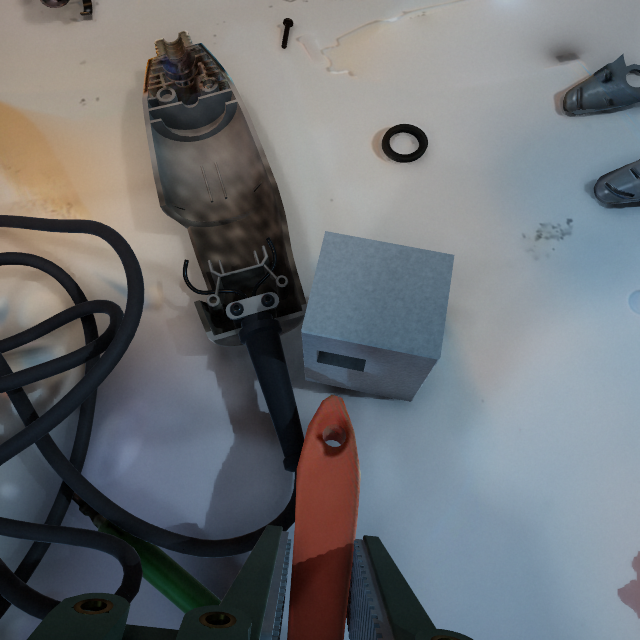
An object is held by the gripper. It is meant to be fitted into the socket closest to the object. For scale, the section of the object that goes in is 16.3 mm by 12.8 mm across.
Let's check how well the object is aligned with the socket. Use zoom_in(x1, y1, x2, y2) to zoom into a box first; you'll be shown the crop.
zoom_in(190, 310, 430, 550)
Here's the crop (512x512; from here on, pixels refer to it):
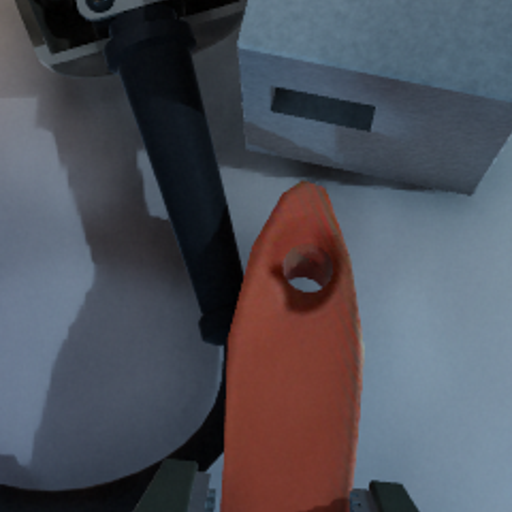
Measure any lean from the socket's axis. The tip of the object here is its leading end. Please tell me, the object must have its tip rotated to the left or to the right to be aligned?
To the right.
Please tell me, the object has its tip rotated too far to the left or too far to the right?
Too far to the left.
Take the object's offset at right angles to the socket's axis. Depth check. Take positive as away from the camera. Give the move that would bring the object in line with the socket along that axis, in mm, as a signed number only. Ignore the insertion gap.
-3.3
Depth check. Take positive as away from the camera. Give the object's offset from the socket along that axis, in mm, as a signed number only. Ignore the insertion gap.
+3.3
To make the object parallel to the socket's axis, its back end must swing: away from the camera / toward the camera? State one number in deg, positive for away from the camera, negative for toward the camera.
15
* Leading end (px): [307, 198]
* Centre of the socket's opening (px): [321, 109]
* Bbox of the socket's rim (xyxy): [269, 84, 376, 131]
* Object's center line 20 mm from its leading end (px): [293, 312]
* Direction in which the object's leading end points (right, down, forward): [0.12, -0.80, 0.59]
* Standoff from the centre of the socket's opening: 14.7 mm
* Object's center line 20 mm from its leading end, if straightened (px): [282, 319]
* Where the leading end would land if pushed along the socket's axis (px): [324, 115]
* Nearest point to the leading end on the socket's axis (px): [304, 193]
